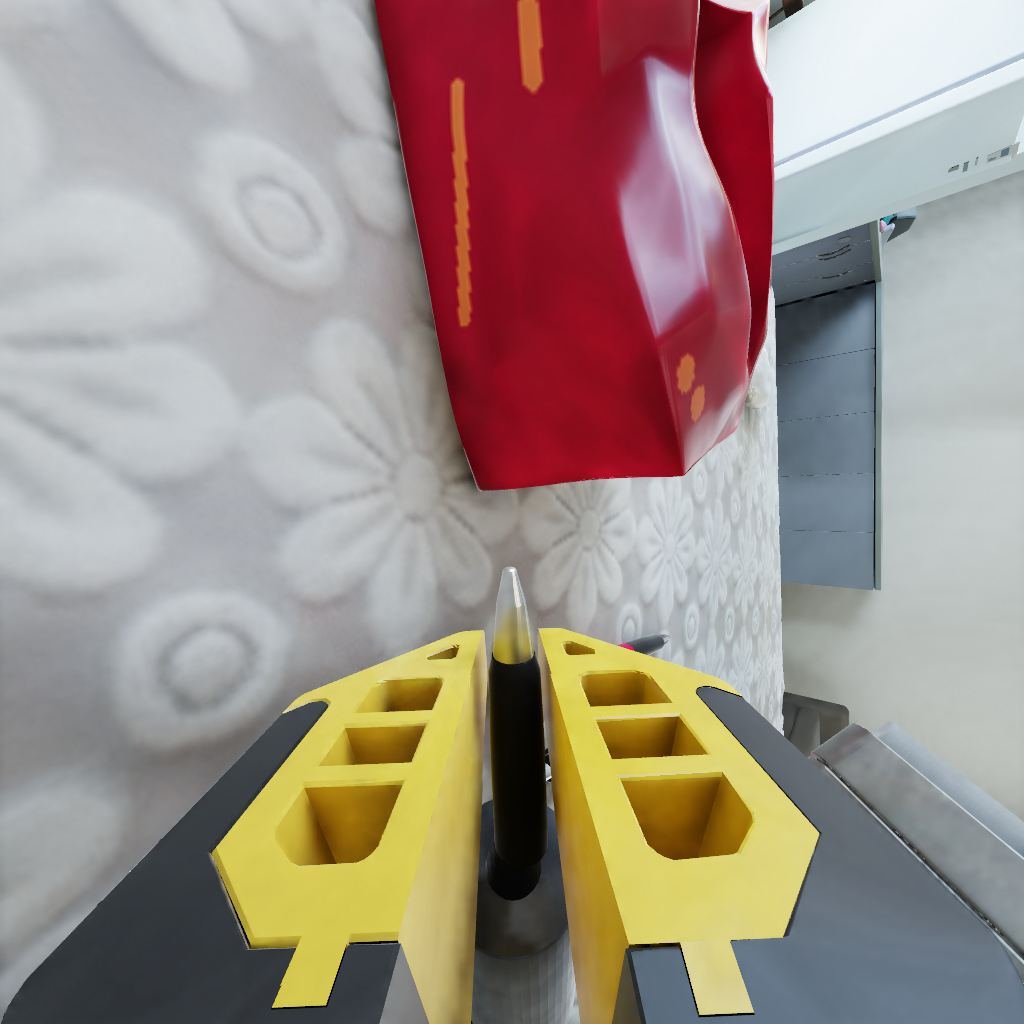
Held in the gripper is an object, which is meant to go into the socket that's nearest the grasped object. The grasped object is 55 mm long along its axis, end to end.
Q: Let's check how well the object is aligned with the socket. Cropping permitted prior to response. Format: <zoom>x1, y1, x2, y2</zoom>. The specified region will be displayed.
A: <zoom>340, 610, 710, 980</zoom>
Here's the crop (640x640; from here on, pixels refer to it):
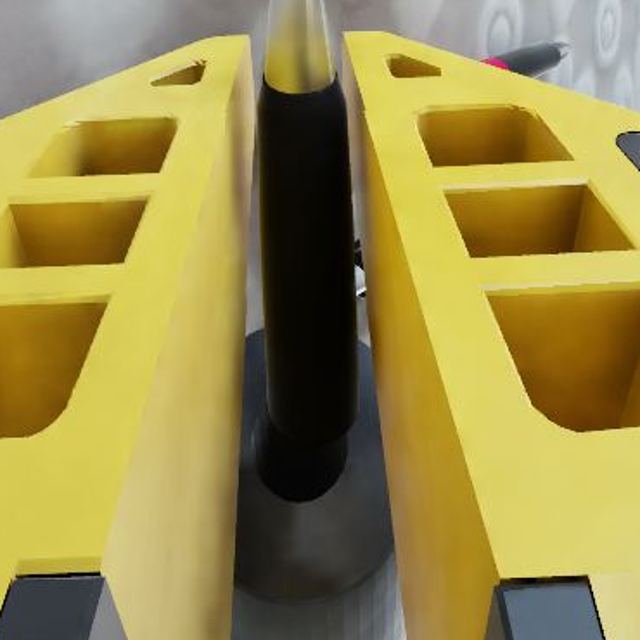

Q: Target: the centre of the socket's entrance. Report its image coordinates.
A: [298, 441]

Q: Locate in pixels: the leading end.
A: [312, 399]

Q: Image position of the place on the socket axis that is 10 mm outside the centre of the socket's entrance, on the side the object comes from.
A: [295, 394]

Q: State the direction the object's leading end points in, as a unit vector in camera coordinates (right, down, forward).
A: [0.04, 0.98, 0.19]

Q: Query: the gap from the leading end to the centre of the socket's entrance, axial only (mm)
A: 9.2

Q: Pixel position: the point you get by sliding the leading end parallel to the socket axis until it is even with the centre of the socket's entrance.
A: [314, 443]

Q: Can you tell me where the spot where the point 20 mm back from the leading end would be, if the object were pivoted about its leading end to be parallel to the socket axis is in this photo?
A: [307, 290]

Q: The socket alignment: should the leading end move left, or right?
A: left

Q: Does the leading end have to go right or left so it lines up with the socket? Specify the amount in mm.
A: 1.9 mm left

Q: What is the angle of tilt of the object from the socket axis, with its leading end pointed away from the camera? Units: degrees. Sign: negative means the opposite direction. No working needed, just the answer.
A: -16

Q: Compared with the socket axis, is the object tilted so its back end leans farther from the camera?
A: yes
